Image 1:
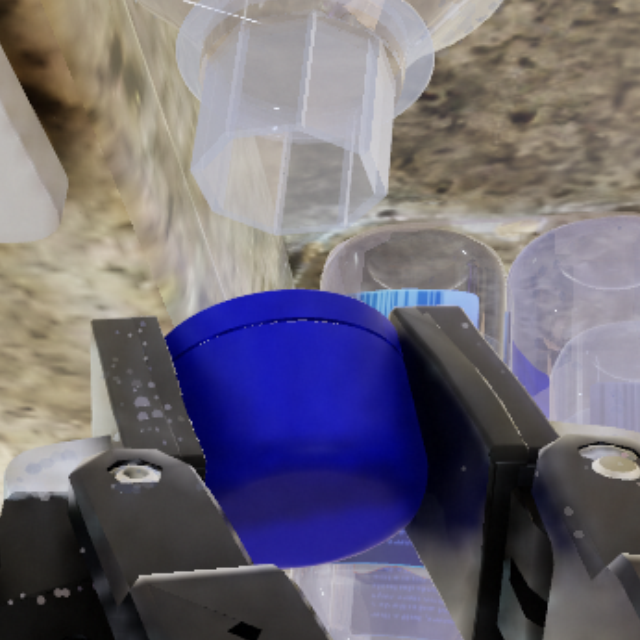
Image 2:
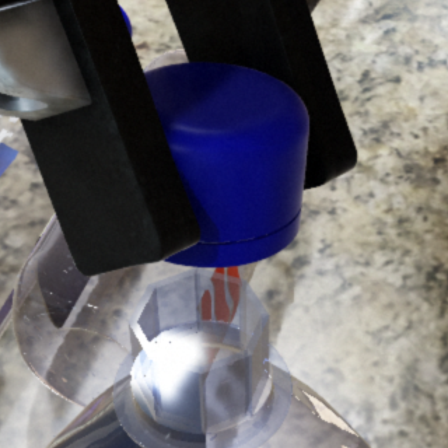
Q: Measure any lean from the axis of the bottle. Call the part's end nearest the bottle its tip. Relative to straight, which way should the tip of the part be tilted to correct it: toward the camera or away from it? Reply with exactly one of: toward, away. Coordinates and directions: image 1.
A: toward

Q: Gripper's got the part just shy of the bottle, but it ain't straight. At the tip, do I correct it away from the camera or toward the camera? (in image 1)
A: Toward

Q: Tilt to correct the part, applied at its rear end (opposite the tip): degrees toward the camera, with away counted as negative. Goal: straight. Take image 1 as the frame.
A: -6°

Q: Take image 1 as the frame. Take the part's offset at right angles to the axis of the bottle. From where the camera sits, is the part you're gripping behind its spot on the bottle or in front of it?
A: Behind

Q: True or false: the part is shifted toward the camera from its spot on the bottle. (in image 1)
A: False

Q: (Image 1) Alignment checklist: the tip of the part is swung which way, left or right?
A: left

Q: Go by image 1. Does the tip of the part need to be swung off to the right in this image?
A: Yes.
